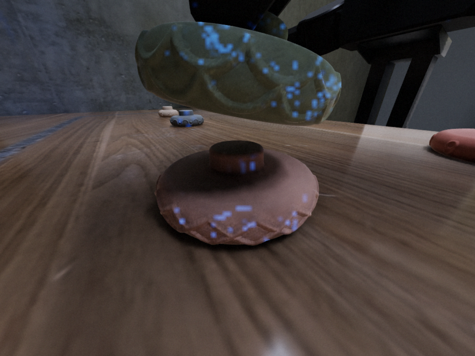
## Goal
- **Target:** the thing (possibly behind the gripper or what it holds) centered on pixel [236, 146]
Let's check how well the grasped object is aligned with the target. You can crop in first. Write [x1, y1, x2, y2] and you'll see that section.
[80, 0, 360, 280]
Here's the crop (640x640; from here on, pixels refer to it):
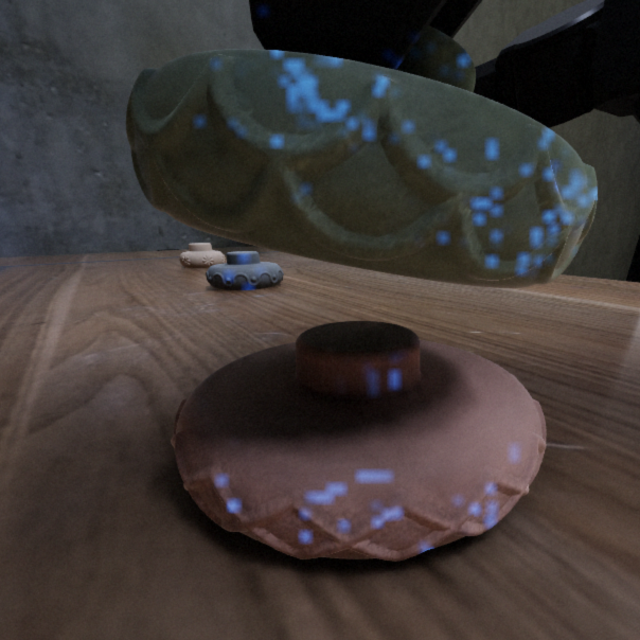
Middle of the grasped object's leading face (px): (358, 250)
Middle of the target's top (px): (357, 334)
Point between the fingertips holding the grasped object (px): (324, 109)
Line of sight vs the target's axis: 74 degrees
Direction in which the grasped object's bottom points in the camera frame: [-0.17, 0.88, 0.45]
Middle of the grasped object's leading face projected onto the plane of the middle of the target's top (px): (359, 339)

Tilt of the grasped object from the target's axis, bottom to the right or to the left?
Left

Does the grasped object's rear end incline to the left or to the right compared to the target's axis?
Right

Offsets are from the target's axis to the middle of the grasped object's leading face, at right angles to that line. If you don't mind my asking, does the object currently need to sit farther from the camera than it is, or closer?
farther

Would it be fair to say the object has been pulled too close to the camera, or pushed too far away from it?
pulled

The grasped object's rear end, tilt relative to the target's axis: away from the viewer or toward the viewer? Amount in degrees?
0 degrees
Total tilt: 11 degrees
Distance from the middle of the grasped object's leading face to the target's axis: 4 mm
